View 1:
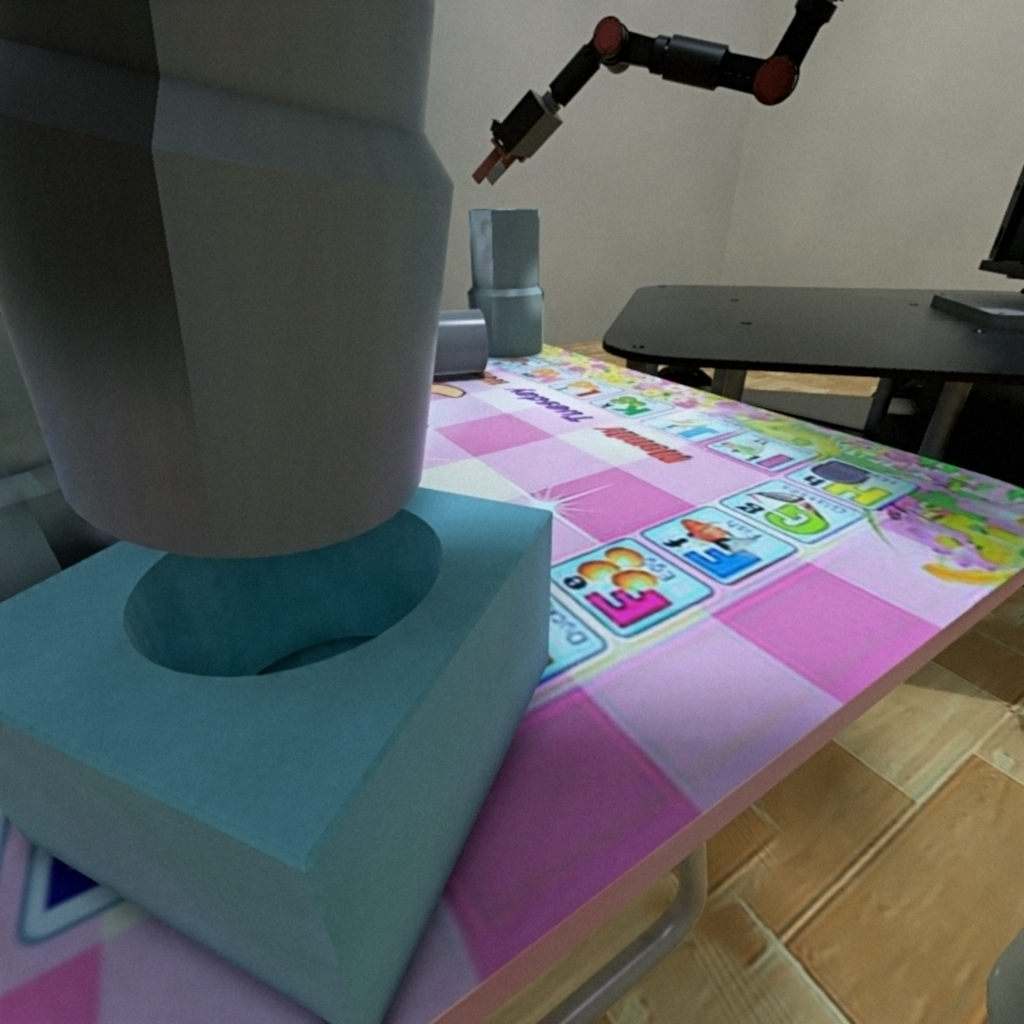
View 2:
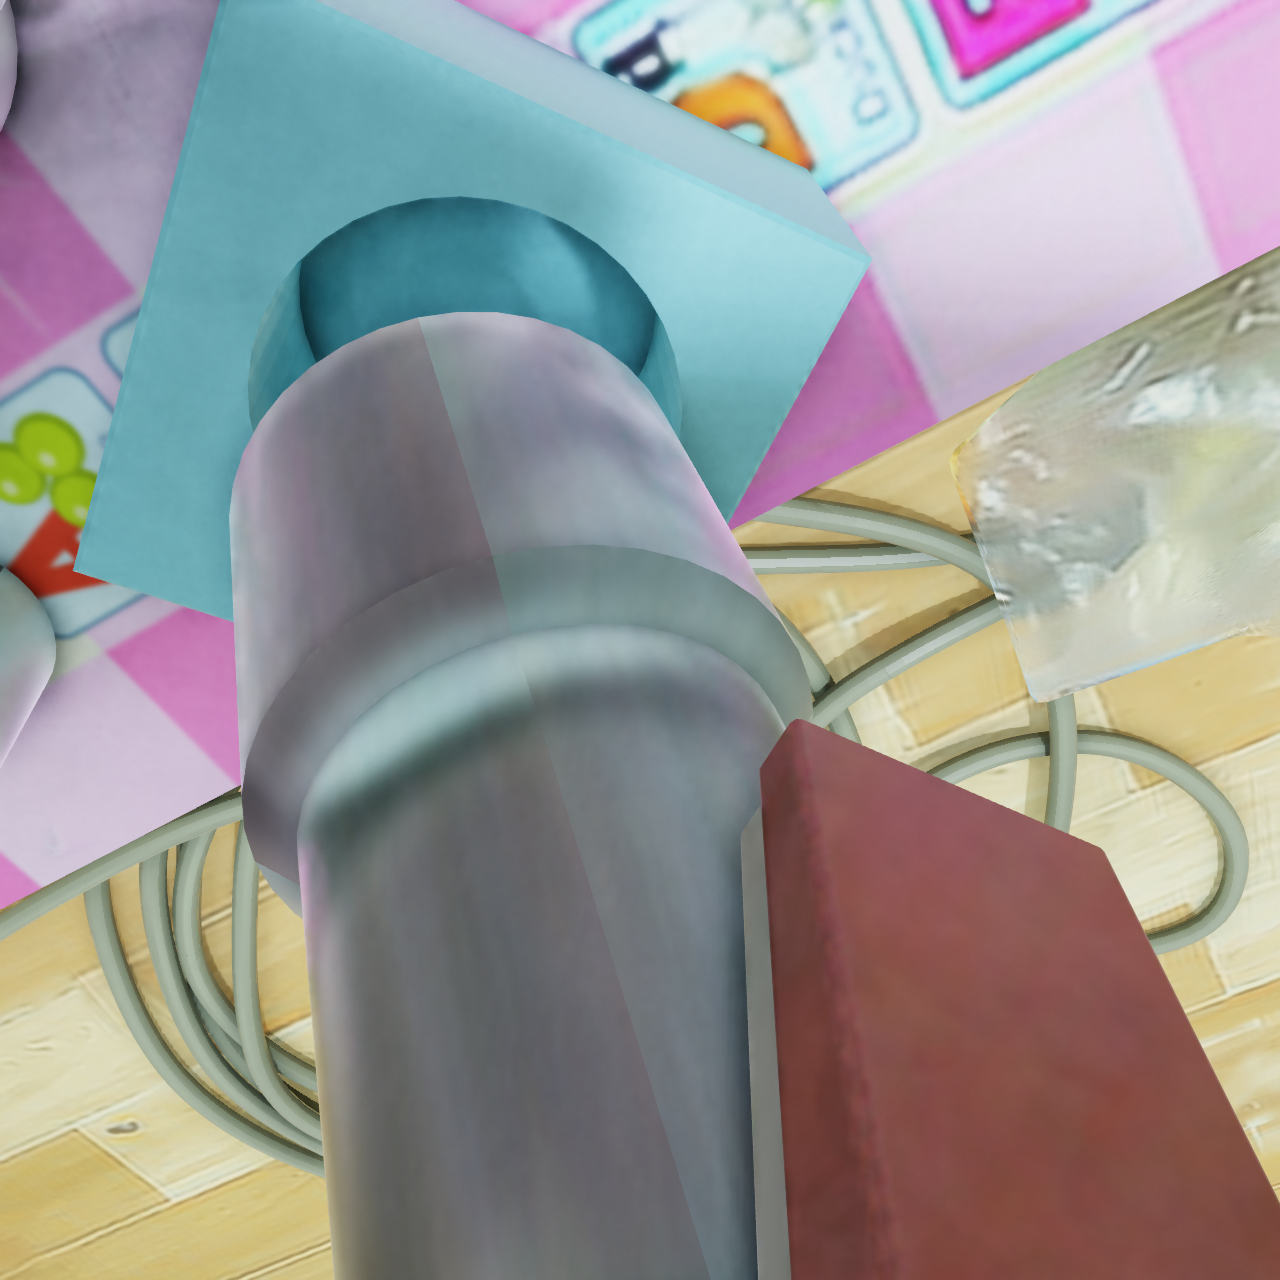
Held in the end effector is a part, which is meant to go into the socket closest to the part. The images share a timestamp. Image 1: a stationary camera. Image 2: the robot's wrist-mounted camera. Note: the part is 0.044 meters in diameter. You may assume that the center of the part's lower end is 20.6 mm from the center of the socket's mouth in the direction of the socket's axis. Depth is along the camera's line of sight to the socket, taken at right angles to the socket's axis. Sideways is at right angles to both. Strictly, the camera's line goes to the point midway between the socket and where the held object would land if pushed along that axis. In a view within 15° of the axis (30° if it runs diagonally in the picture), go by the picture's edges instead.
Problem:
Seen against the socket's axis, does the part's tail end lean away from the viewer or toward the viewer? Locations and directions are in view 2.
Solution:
away
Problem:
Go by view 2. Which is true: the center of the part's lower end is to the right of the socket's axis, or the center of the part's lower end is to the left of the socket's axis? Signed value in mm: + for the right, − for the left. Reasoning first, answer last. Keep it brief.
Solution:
Leading end at (465, 523), socket at (468, 416)
Gap along the axis ≈ 20.6 mm
Pushed straight in, it lands at (474, 436)
Its miss has a component of 7.7 px to the right
Scale that way ≈ 9.14 px/mm
Offset = 7.7 / 9.14 = 0.8 mm
So: 0.8
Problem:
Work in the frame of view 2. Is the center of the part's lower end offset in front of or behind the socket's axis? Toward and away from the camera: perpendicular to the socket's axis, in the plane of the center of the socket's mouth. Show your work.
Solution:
View 2: leading end at (465, 523), socket at (468, 416)
View 1: leading end at (262, 453), socket at (295, 566)
Let g be the gap along the axis, d the offset away from view 2's camera, and s the offset to the right in view 2
s ≈ 0.8 mm
In view 2 it looks 10.3 mm out along the axis: 0.4 g + 0.92 d - 0.01 s = 10.3
In view 1 it looks 16.3 mm out along the axis: 0.85 g - 0.44 d - 0.29 s = 16.3
Solving: g = 20.6 mm, d = 2.2 mm
So: behind
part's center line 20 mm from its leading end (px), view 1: (250, 306)
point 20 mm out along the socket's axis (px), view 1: (266, 451)
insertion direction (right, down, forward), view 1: [0.01, 0.87, 0.49]
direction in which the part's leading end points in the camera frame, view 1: [-0.19, 0.81, 0.56]
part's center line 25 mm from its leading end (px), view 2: (514, 687)
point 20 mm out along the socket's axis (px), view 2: (459, 499)
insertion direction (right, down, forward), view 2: [-0.07, -0.55, 0.84]
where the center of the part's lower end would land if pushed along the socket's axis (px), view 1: (294, 575)
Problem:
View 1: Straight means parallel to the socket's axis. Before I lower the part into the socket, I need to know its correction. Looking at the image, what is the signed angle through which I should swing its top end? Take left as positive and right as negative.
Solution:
8°
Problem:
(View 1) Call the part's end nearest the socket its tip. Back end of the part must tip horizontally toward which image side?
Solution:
Left
